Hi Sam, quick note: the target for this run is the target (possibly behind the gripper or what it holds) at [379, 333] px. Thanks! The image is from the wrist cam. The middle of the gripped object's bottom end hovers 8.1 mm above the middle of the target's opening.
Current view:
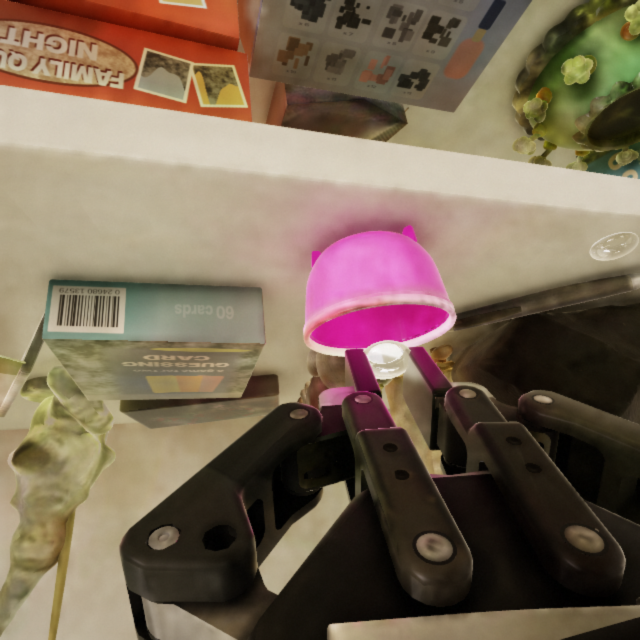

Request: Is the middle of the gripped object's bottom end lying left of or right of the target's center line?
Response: right
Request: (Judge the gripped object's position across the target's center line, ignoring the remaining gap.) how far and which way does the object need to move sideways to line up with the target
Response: 1 mm left
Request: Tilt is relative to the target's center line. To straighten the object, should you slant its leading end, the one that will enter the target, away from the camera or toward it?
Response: toward
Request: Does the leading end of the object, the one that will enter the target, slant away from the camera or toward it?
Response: away
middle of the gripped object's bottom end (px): (384, 353)
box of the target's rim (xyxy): [309, 305, 451, 355]
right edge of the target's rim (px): (451, 322)
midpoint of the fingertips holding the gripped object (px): (383, 372)
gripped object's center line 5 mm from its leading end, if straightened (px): (386, 366)
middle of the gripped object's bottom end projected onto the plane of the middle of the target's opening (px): (381, 333)
